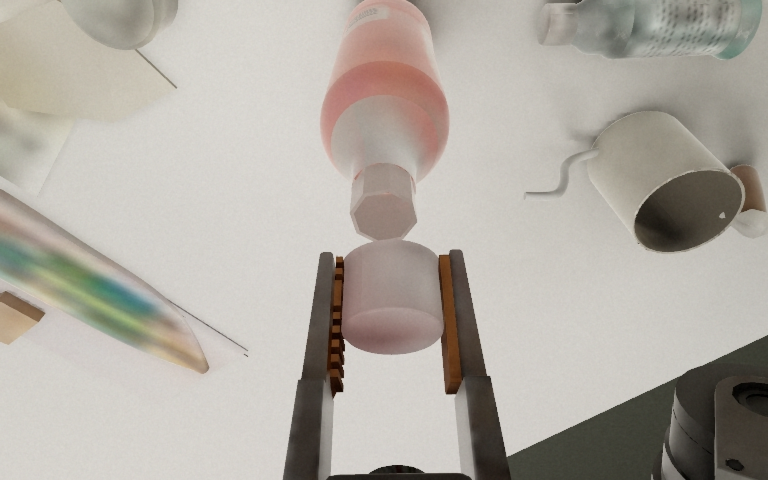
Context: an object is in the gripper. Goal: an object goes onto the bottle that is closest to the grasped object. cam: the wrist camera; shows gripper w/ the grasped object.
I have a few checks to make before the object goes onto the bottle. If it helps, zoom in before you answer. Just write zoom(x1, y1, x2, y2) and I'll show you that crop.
zoom(260, 130, 510, 380)
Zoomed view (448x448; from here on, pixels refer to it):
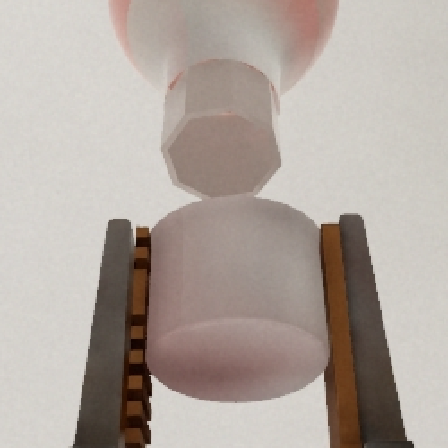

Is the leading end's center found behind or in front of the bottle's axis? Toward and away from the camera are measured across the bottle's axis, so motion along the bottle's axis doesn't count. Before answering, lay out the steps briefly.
Leading end at [234, 250], bottle at [221, 156]
Gap along the axis ≈ 25.8 mm
Pushed straight on, it lands at [233, 164]
Its miss has a component of 8.3 px away from the viewer
Scale that way ≈ 4.04 px/mm
Offset = 8.3 / 4.04 = 2.1 mm
Final answer: behind

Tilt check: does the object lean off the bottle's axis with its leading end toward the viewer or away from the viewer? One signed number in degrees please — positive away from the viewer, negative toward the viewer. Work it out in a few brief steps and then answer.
If it were straight, the object would be seen about 42° from end-on
It's seen about 56° from end-on
Its back end leans 56 - 42 = 14° away from the viewer, so its leading end points toward the viewer
Final answer: -14
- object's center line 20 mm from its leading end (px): [237, 353]
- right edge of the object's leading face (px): [324, 249]
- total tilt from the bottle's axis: 14°
